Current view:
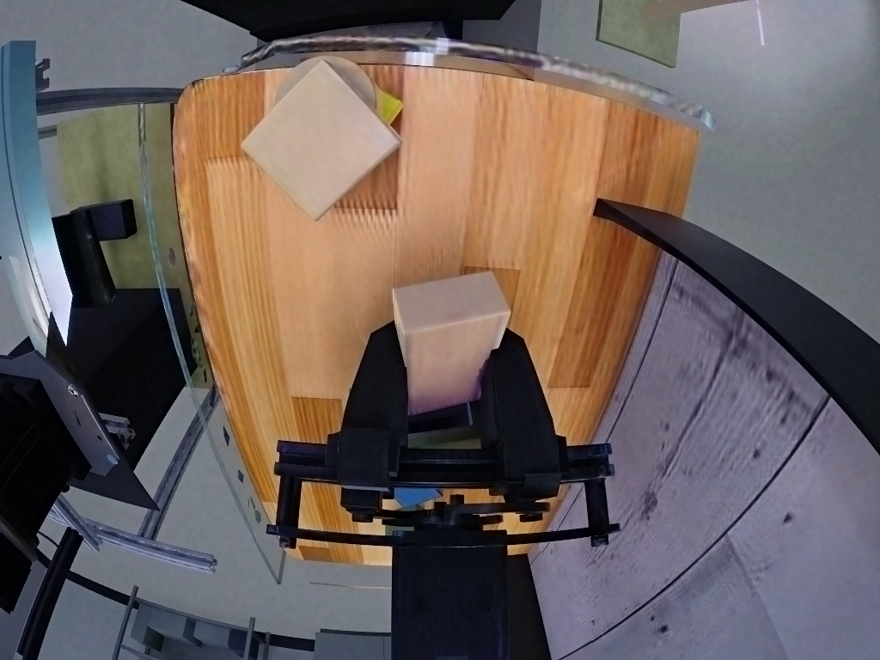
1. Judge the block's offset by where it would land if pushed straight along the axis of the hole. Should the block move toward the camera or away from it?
toward

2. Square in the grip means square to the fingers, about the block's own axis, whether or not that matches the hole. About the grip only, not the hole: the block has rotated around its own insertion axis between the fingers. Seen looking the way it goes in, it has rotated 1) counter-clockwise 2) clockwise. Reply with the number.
1

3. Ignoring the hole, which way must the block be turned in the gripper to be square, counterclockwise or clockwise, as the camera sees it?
It must be turned clockwise in the gripper.

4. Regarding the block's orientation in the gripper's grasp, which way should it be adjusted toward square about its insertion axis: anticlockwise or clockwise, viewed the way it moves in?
Clockwise

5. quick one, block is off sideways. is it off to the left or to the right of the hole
to the right

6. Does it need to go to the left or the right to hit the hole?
left

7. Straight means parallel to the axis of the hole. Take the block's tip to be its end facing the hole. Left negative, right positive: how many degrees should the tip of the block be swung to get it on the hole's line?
8°

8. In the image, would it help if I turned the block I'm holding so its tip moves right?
Yes

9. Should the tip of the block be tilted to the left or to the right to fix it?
The tip should be tilted to the right.

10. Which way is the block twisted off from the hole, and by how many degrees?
Counterclockwise, 8°

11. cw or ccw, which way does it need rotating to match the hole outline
cw
